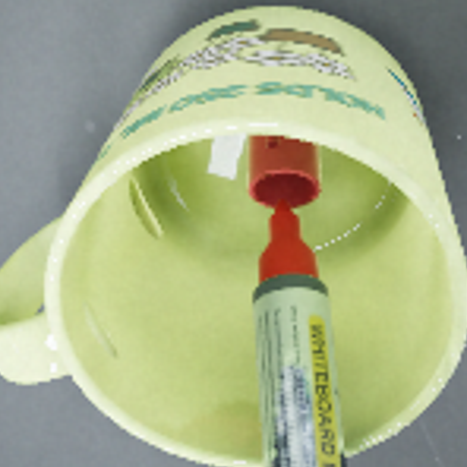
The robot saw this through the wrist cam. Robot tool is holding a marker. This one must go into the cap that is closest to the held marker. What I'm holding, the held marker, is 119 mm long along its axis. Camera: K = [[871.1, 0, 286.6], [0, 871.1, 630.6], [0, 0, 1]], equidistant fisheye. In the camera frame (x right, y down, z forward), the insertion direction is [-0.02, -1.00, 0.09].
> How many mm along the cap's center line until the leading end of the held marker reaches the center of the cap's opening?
1.6 mm

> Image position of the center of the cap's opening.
(284, 190)

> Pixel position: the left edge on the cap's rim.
(253, 191)

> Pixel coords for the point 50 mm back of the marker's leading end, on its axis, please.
(298, 382)

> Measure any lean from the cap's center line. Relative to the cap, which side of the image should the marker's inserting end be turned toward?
Right

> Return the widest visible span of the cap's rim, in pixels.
62 px

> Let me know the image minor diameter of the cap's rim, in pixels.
33 px

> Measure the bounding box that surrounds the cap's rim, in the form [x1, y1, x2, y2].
[253, 173, 315, 206]

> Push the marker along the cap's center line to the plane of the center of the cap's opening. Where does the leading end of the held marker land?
(282, 193)

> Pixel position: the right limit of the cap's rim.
(315, 189)

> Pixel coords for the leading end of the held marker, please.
(282, 199)

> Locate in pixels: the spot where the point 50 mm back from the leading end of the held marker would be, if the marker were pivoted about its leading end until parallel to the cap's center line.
(285, 384)

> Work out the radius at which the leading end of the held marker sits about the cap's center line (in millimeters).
1.7 mm
